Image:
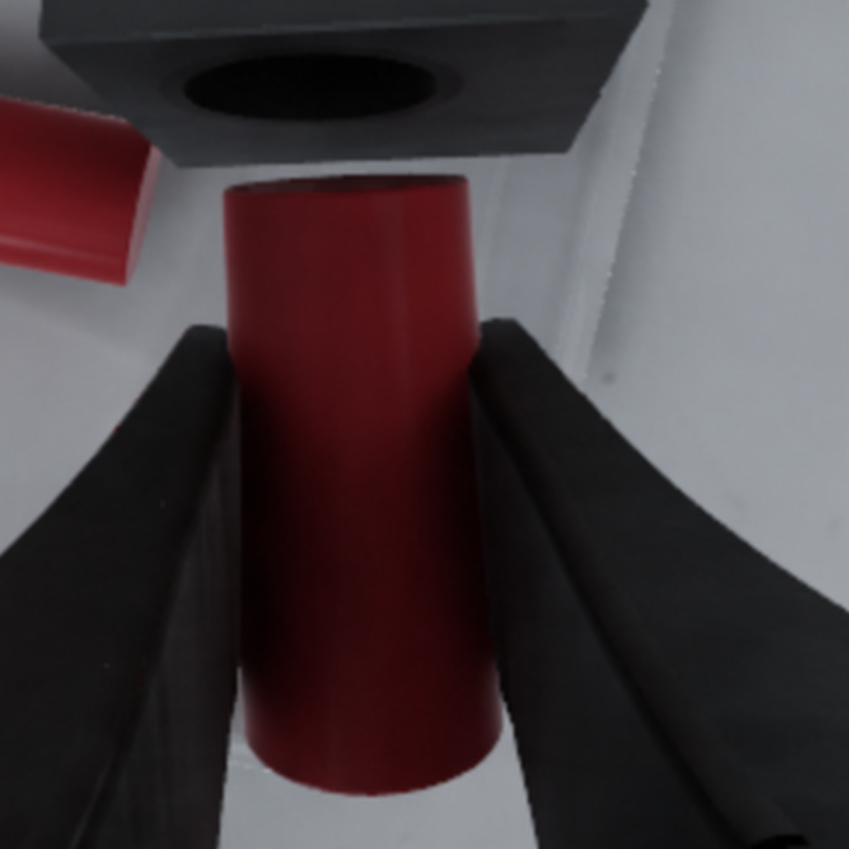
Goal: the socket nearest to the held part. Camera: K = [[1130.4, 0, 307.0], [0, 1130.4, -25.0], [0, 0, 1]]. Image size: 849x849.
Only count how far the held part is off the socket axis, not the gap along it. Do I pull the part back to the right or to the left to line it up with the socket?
left

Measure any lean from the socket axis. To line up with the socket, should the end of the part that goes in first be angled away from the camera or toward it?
away

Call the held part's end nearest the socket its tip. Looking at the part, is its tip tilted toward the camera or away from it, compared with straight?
toward

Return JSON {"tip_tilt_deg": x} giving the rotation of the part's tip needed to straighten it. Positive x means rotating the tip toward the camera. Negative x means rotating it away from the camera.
{"tip_tilt_deg": -14}

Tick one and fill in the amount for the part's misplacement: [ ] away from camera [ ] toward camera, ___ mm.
Away from camera, 2.8 mm

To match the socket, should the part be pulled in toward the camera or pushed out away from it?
Pulled in
